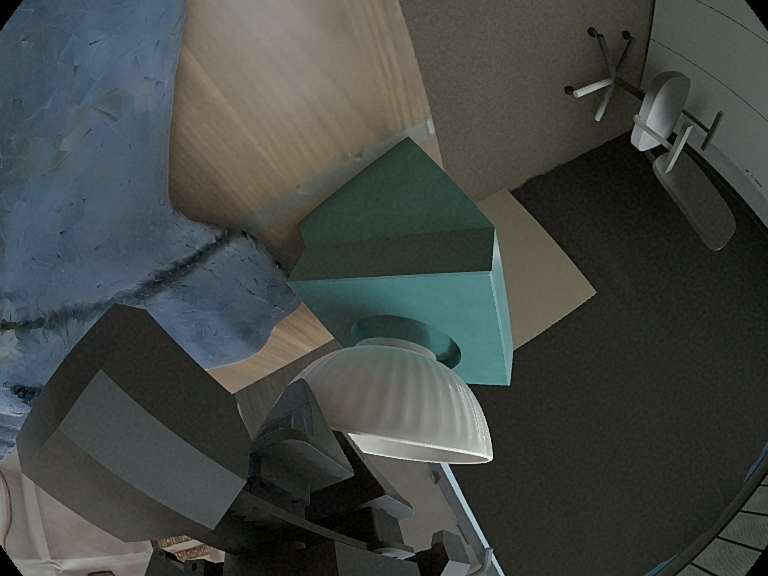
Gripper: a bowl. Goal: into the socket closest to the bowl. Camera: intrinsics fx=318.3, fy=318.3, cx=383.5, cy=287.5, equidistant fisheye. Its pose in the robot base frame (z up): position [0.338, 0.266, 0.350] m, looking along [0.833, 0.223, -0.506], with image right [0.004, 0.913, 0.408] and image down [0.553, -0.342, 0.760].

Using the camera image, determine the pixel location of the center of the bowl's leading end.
[395, 355]
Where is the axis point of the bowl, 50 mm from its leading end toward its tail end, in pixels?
[382, 426]
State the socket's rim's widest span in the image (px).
113 px
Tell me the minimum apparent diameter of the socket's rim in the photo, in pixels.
51 px
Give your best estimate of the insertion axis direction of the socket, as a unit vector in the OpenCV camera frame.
[0.28, -0.76, 0.58]
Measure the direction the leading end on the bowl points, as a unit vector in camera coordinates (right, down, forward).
[0.18, -0.82, 0.54]
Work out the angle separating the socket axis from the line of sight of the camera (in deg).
64 degrees
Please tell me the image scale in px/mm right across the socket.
1.4
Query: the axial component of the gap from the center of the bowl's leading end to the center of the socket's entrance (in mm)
8.2 mm
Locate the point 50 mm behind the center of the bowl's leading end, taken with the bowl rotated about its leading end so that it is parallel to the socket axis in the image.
[374, 423]
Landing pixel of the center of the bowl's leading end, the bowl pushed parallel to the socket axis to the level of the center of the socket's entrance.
[398, 345]
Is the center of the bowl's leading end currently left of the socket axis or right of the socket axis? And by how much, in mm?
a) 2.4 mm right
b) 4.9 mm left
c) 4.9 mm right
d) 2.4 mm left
b
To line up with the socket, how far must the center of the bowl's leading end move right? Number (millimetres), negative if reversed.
4.9
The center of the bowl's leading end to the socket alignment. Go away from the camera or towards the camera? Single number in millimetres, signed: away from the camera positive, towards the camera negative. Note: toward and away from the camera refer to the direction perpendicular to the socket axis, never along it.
1.3
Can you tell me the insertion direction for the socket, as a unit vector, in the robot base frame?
[0.06, 0.65, -0.76]
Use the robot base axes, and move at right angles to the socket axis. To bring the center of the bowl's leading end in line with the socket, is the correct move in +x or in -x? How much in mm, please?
+x, 1.6 mm
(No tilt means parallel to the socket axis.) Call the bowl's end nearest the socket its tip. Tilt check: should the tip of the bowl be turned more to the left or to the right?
right
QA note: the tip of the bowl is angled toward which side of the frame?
Left
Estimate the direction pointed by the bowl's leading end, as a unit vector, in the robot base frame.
[0.00, 0.56, -0.83]
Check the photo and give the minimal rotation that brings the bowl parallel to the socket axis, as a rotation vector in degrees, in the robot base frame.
[6, -3, -2]
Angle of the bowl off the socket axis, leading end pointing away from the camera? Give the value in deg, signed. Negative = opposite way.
-3
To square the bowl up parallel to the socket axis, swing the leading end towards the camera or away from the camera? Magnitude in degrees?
Away, 3 degrees
